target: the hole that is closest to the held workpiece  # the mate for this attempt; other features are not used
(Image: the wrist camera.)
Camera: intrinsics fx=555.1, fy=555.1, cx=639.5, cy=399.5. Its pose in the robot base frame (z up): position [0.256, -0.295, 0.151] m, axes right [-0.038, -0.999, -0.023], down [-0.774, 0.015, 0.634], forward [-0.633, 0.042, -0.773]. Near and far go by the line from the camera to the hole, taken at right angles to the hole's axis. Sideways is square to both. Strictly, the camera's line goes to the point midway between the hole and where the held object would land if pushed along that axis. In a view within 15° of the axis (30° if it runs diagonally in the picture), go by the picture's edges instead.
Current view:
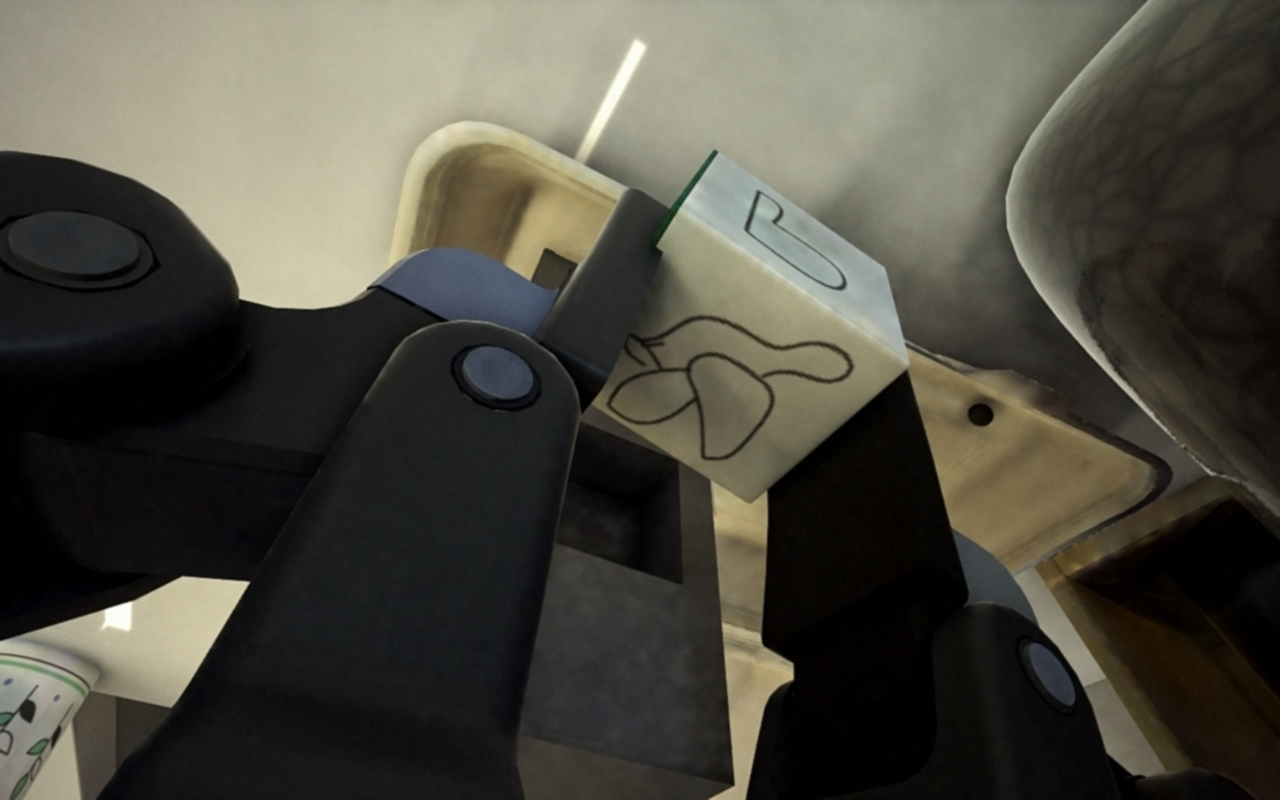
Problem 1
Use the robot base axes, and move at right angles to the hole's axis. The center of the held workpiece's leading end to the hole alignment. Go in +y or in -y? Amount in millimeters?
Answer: 0.7 mm +y
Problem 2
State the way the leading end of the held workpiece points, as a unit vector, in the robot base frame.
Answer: [-0.86, 0.51, -0.05]
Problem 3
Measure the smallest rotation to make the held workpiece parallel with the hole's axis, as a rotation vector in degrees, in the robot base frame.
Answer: [1, 2, 1]
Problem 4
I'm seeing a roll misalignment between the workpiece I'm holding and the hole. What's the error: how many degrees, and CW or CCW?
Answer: 13.5° CW
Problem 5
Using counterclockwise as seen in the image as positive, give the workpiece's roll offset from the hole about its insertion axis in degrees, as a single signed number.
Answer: -13.5
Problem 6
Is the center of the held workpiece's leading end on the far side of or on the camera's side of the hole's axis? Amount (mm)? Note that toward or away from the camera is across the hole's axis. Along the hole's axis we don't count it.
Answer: 0.4 mm to the far side
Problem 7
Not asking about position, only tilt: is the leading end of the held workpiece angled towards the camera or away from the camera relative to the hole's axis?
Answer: away
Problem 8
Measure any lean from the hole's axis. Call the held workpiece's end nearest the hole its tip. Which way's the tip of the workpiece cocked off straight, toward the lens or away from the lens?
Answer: Away
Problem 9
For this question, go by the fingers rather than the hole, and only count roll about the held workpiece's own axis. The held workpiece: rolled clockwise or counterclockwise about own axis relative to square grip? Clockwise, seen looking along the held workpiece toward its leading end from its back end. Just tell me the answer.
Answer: clockwise
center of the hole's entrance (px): (604, 488)
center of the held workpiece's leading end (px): (677, 391)
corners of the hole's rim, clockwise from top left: (536, 403), (680, 461), (682, 585), (501, 524)
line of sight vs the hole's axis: 45.6°
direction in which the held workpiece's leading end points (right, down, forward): [-0.48, 0.64, 0.60]
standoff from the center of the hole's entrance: 26.2 mm
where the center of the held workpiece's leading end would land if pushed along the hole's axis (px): (608, 489)
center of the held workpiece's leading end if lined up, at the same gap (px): (673, 390)
